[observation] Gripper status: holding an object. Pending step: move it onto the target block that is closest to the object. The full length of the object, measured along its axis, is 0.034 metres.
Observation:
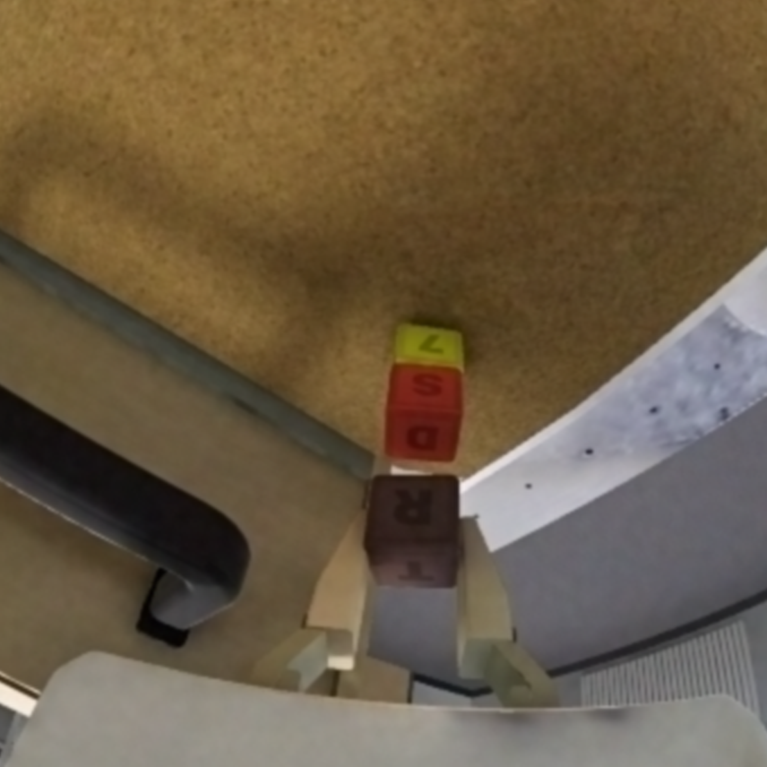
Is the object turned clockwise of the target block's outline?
No.

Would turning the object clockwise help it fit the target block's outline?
Yes.

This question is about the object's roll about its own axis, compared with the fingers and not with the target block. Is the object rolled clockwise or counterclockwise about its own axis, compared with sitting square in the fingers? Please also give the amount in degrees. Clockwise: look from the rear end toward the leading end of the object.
6 degrees counterclockwise
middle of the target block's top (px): (421, 438)
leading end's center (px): (417, 496)
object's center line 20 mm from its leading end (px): (414, 538)
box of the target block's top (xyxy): [385, 409, 462, 465]
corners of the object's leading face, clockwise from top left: (372, 471), (457, 471), (457, 518), (382, 518)
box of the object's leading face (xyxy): [372, 471, 457, 518]
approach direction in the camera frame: [0.13, -0.74, 0.66]
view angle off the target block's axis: 46 degrees
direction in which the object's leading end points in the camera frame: [0.11, -0.76, 0.64]
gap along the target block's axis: 32.5 mm
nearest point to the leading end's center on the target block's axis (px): (418, 496)
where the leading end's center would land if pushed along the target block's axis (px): (421, 438)
